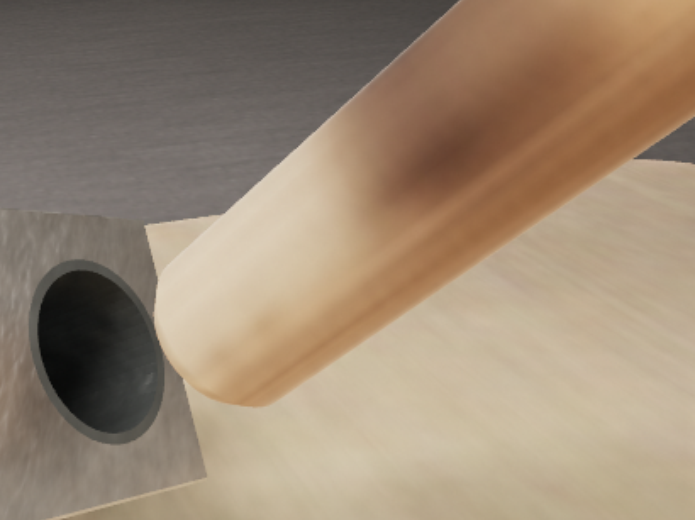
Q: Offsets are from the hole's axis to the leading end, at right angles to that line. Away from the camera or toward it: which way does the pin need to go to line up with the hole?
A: toward

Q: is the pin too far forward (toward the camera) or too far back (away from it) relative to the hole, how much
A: too far back, 1.5 mm

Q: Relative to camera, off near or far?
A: Far

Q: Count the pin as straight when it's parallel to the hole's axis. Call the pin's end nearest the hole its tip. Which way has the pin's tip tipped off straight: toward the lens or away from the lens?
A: Away from the lens, by 3°.

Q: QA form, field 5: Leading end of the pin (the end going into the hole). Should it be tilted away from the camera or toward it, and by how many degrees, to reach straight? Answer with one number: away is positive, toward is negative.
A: -3°

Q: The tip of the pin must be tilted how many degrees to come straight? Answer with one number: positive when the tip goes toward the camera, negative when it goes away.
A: +3°

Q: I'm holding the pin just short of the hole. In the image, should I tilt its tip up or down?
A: Up

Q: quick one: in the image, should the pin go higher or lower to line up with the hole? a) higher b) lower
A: a

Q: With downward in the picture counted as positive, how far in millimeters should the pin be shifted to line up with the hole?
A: -4.8 mm
